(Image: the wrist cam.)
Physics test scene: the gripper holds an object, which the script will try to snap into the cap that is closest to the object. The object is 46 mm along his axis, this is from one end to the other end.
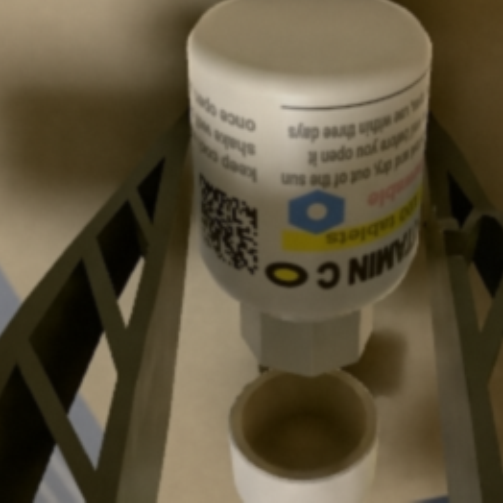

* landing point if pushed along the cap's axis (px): [306, 444]
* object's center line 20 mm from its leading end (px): [308, 210]
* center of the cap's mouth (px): [304, 418]
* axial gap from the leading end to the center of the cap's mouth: 24 mm
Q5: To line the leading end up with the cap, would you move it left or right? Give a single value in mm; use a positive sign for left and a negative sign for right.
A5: 0
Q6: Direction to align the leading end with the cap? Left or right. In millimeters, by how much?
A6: 0 mm
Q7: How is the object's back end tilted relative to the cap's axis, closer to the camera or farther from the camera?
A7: farther
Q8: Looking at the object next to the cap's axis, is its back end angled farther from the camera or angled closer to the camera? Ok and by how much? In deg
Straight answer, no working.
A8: 6.3° farther
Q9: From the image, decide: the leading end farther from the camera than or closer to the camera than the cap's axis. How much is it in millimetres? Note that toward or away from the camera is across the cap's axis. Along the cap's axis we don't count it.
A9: 5 mm closer
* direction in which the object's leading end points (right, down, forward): [-0.03, 0.87, 0.50]
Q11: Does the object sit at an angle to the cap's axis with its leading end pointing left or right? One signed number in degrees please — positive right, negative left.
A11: -0.4
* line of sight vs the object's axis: 49.9°
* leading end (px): [306, 332]
